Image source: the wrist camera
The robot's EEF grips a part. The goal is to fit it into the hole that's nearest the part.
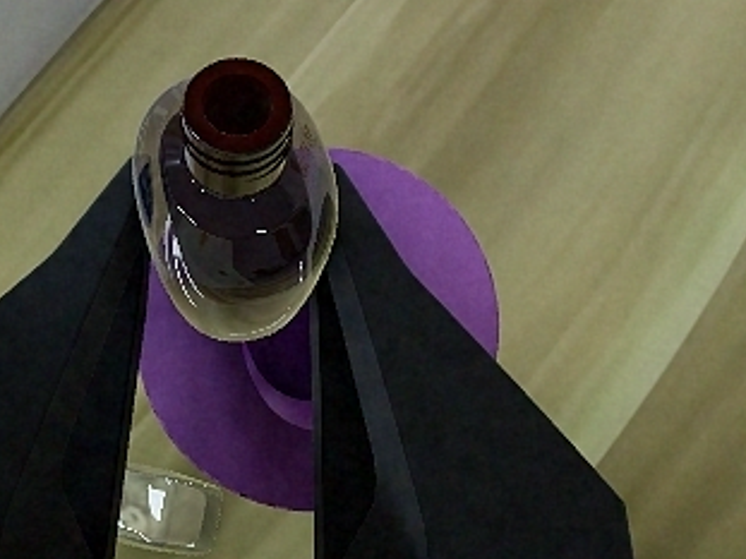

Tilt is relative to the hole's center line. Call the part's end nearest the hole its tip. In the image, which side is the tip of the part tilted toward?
Left
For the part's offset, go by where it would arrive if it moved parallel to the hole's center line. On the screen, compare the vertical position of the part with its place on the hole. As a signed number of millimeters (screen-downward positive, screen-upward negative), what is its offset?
-14.6 mm
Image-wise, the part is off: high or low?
High
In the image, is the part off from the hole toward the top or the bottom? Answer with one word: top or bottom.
top
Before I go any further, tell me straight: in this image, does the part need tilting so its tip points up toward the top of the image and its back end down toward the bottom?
Yes
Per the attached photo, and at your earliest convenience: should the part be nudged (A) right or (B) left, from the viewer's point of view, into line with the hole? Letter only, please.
A
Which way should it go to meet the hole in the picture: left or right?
Right
